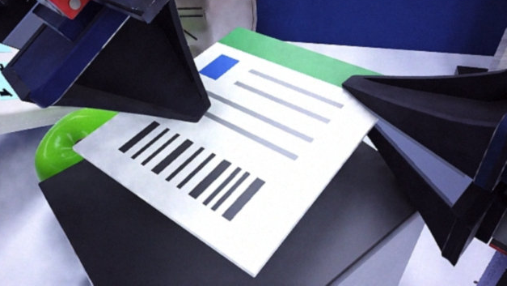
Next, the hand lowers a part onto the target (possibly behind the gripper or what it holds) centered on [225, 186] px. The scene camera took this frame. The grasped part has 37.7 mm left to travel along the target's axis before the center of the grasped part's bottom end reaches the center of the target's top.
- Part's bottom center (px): (244, 117)
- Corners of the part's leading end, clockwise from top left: (73, 150), (238, 29), (405, 86), (254, 278)
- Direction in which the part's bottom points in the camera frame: [0.09, 0.76, 0.65]
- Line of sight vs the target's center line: 38°
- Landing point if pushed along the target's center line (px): (245, 171)
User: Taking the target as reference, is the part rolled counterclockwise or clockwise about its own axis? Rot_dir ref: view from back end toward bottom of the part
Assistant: Counterclockwise
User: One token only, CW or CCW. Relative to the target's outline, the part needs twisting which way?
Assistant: CW
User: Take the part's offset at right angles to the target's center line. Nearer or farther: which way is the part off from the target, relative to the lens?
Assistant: Farther
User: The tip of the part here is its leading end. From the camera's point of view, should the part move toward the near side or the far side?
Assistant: Toward the near side.
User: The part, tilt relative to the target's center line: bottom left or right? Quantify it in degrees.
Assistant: 0°
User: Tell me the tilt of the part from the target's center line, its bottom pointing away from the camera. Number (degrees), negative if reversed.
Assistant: -1
